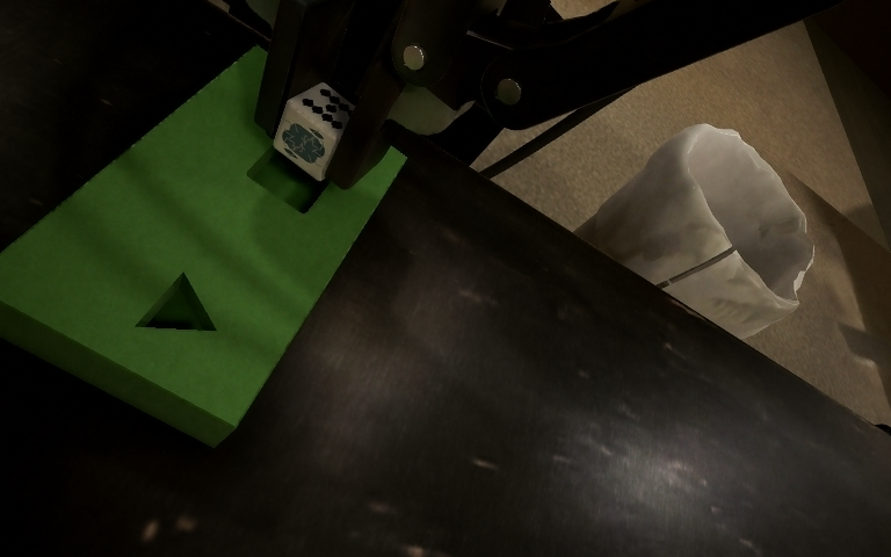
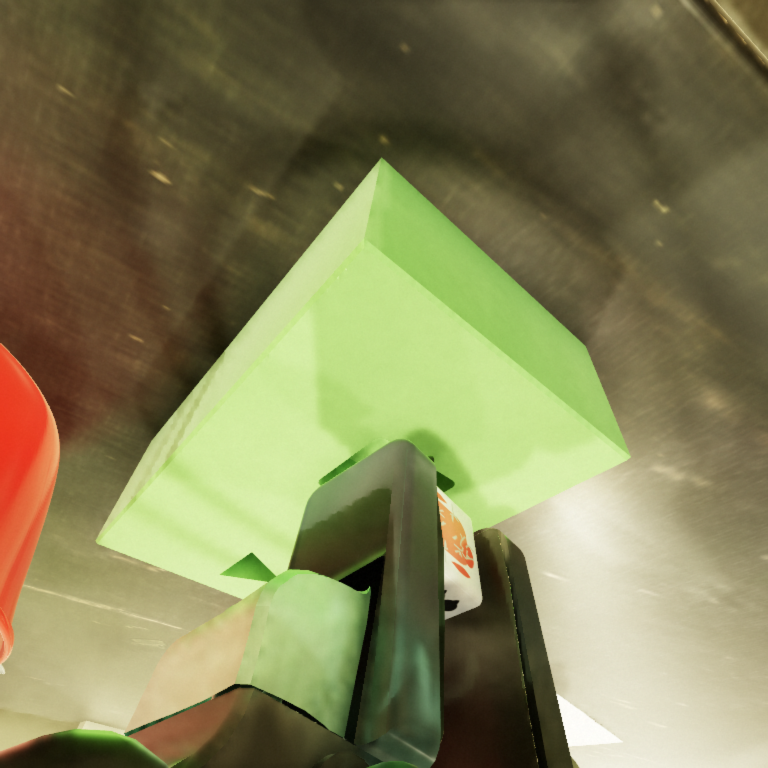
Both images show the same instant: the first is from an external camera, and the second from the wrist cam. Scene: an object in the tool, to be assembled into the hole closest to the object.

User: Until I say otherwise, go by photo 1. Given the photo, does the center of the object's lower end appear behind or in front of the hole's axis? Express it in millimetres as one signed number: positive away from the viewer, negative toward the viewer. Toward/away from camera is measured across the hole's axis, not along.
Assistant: +4.1

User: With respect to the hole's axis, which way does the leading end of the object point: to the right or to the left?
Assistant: Right

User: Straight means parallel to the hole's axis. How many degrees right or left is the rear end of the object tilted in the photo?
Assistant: 4° left.

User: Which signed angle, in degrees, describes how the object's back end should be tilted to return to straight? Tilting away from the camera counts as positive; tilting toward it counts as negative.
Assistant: -8°

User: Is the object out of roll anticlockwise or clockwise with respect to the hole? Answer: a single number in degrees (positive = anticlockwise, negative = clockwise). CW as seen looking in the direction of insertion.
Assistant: -9

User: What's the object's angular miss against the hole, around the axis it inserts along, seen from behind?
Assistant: 9 degrees clockwise

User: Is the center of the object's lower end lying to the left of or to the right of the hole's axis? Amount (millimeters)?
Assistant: Right, 2.1 mm
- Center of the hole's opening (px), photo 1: x=292, y=174
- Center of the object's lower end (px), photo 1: x=312, y=153
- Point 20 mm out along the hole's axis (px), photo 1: x=314, y=129
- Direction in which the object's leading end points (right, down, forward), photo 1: [-0.47, 0.54, 0.70]
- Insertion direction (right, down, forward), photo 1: [-0.51, 0.40, 0.76]
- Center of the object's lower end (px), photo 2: x=406, y=510
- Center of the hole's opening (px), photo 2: x=385, y=483
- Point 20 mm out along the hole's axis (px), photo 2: x=377, y=593
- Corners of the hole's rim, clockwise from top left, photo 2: x=315, y=482, x=379, y=435, x=458, y=484, x=391, y=523
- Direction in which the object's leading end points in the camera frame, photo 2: [0.05, -0.54, 0.84]
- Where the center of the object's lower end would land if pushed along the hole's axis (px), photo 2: x=407, y=476
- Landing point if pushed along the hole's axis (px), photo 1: x=304, y=168

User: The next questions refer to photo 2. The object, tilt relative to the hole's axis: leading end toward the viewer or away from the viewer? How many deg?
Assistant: Away, 9 degrees
